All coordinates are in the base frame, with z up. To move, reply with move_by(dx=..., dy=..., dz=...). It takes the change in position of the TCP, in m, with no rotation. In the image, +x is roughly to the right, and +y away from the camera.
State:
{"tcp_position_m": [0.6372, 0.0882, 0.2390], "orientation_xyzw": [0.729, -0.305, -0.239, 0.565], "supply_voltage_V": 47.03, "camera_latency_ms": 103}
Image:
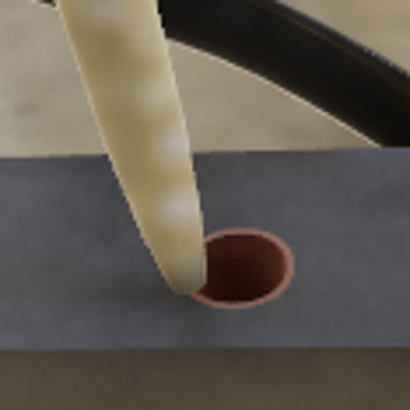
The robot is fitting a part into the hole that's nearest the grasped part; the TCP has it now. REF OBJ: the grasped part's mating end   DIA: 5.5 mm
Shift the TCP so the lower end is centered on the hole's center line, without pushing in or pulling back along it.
move_by(dx=0.0031, dy=0.0024, dz=0.0000)

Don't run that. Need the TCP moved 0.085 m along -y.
move_by(dx=0.0000, dy=-0.0850, dz=0.0000)
